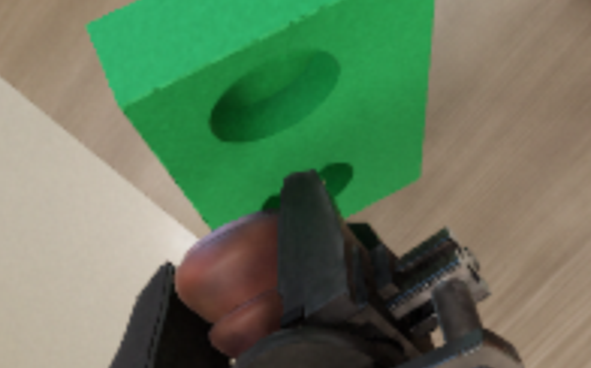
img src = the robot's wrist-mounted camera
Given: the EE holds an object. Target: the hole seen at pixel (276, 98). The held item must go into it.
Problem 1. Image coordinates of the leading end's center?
(234, 237)
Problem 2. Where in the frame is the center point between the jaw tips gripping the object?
(254, 246)
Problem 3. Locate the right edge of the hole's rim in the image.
(339, 66)
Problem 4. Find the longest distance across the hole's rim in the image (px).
145 px
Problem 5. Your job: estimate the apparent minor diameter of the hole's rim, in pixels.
69 px
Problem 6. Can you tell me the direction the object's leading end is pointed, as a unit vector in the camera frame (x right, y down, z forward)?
[-0.43, -0.78, 0.45]
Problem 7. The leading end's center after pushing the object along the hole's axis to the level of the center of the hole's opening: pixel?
(197, 157)
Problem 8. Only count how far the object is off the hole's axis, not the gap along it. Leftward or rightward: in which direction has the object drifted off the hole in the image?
Leftward
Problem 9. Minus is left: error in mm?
-24.5 mm
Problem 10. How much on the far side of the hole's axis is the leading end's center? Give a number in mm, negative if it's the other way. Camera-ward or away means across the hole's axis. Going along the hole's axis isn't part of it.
8.6
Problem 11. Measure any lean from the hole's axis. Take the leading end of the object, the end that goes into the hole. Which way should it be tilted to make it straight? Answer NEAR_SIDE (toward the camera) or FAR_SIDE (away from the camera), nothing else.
FAR_SIDE
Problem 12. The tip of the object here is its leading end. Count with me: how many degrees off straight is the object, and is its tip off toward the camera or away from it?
4 degrees, toward the camera.
